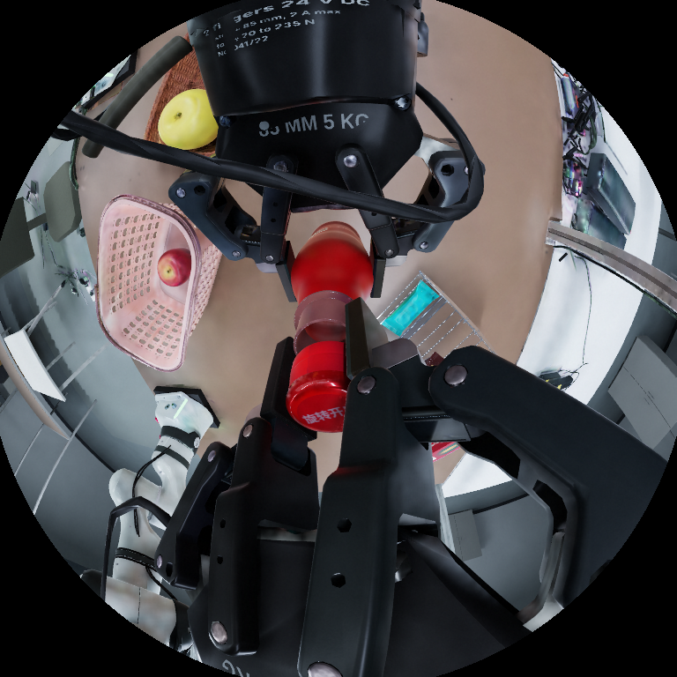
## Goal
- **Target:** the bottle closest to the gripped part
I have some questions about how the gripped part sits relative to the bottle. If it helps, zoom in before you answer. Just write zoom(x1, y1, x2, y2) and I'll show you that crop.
zoom(250, 260, 430, 440)
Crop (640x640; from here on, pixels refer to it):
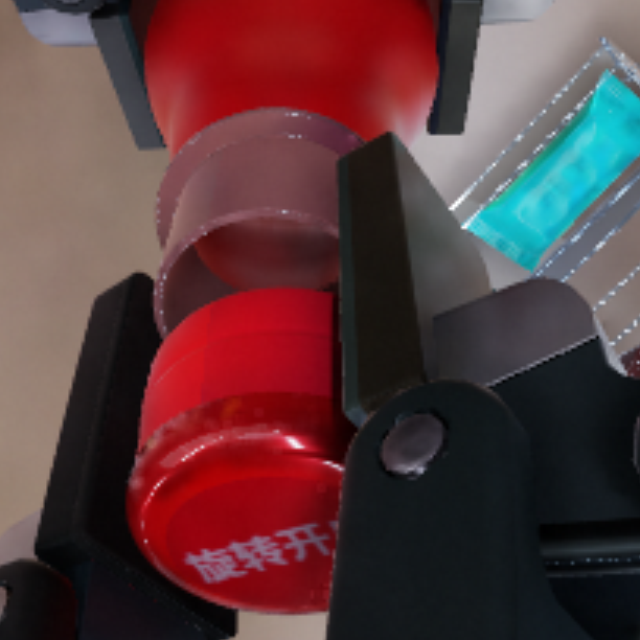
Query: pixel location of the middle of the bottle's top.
[270, 314]
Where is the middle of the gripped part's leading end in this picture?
[287, 392]
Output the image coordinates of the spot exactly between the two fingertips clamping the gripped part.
[285, 279]
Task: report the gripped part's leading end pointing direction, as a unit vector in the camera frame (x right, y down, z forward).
[0.01, -0.61, 0.79]
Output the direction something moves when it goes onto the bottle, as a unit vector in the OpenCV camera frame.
[0.01, -0.56, 0.83]
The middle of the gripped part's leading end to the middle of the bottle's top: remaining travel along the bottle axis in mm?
3 mm
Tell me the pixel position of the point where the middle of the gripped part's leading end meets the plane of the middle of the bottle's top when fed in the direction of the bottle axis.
[288, 374]
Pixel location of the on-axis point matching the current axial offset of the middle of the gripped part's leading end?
[268, 331]
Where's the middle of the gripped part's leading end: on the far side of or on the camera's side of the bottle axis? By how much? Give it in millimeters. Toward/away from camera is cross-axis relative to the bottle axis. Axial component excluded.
Far side, 8 mm
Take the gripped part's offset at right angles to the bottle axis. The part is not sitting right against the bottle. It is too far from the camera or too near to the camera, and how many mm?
Too far from the camera, by 8 mm.
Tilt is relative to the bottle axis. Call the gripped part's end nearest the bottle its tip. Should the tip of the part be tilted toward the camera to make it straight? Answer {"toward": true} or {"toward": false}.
{"toward": false}
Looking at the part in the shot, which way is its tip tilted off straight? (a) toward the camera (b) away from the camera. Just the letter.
a
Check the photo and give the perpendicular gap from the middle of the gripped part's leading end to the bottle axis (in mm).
8 mm
